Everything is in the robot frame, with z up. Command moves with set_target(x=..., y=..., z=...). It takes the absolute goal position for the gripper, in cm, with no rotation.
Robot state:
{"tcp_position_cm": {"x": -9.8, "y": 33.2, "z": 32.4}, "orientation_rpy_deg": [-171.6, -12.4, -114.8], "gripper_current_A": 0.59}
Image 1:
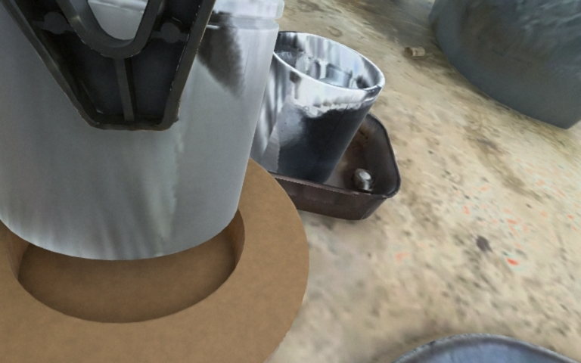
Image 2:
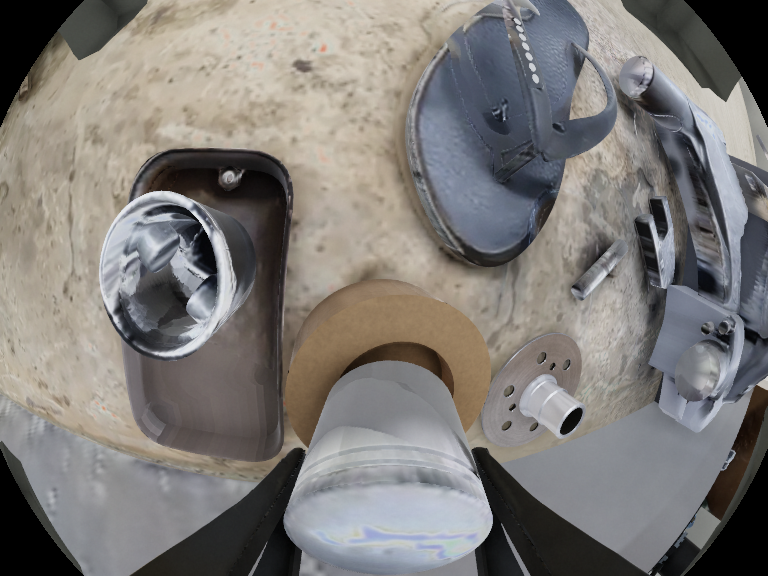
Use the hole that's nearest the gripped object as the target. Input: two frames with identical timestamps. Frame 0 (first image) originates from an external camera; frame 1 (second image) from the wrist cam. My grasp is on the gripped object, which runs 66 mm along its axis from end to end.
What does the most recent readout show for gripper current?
0.59 A
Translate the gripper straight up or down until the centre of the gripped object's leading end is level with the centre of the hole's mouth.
set_target(x=-9.8, y=33.2, z=31.6)
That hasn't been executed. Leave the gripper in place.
set_target(x=-9.8, y=33.2, z=32.4)
